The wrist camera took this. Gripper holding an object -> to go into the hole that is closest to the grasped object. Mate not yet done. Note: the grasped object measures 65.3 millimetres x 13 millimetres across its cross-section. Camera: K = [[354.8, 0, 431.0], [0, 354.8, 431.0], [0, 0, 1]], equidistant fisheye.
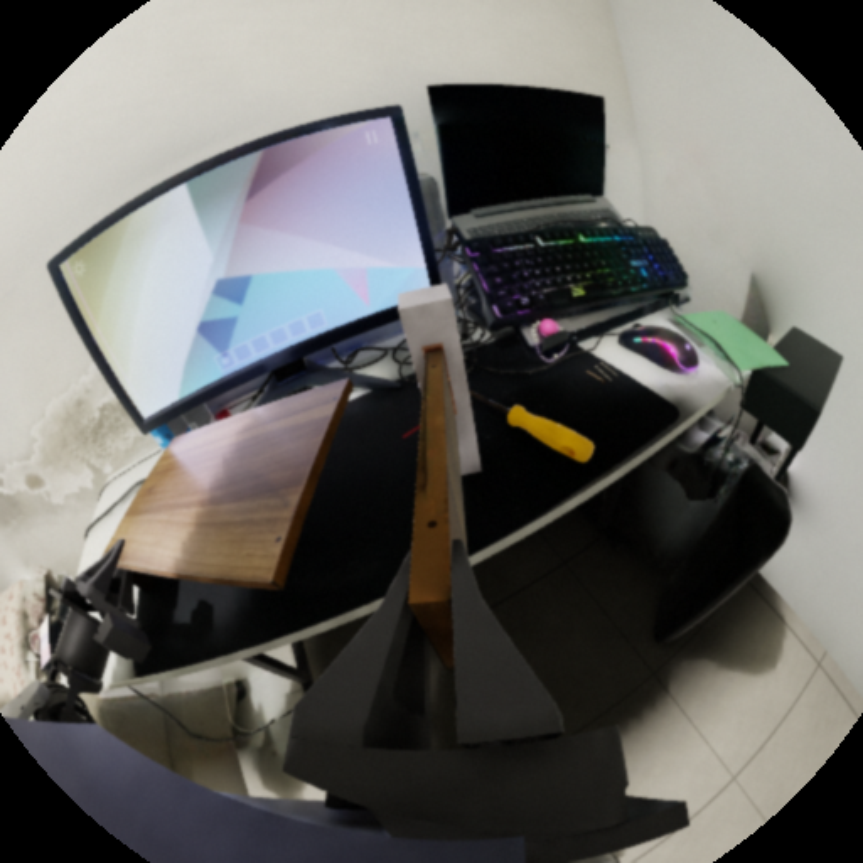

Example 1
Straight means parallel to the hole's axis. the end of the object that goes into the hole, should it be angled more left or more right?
left

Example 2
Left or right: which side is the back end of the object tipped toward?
Left

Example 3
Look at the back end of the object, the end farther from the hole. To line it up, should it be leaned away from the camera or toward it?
Away

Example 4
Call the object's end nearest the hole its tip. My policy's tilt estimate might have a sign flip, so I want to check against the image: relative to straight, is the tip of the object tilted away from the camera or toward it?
The tip is tilted away from the camera.
